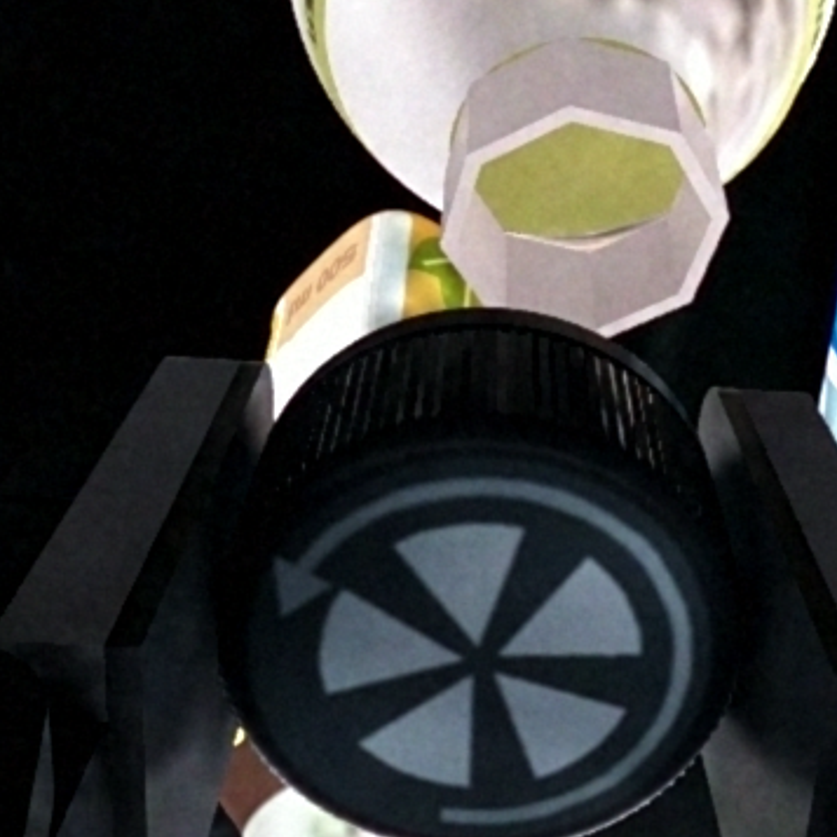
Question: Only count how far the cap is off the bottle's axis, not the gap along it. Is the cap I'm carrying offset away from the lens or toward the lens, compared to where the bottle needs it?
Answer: It's offset toward the lens.

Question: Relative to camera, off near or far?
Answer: Near

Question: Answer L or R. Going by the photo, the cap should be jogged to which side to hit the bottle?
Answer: R

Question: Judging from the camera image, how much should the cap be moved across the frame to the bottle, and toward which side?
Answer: 8.1 mm toward the right

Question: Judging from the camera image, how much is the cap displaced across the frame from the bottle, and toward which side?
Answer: 8.1 mm toward the left

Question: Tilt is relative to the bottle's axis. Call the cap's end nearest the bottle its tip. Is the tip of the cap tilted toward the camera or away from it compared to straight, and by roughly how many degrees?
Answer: Away from the camera, 16°

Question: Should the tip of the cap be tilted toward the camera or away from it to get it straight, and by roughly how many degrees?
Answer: Toward the camera, 16°

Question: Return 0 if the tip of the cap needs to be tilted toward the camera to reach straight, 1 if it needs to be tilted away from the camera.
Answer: 0
